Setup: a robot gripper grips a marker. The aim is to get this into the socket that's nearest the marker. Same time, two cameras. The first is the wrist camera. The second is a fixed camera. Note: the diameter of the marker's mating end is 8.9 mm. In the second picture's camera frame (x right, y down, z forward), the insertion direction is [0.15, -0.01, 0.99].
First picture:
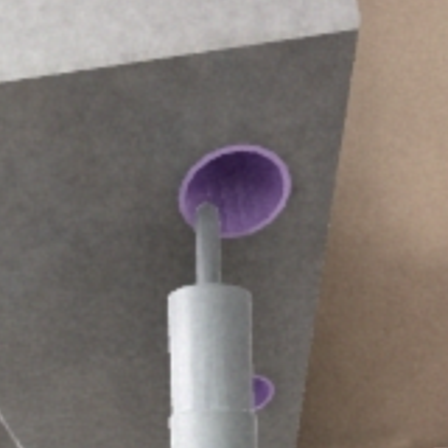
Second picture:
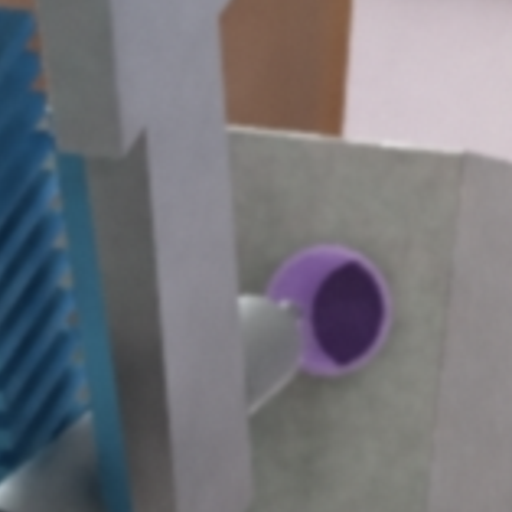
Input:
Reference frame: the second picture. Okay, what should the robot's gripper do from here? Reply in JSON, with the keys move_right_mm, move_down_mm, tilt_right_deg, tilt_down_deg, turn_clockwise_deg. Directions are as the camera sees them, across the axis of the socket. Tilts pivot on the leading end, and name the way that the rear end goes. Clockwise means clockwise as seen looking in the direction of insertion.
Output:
{"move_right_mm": 3.0, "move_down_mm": 0.0, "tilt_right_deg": 9, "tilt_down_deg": -19, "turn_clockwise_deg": 0}
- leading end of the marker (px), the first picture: [206, 203]
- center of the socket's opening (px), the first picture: [234, 195]
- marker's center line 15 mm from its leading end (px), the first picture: [211, 350]
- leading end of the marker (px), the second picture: [294, 310]
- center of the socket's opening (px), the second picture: [327, 310]
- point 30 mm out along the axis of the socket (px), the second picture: [252, 300]
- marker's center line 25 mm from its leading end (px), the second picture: [192, 396]
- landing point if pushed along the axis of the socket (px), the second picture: [294, 310]
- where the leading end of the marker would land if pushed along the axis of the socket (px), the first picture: [206, 201]
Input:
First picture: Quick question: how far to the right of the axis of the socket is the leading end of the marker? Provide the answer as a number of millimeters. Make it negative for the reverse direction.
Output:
-3.0
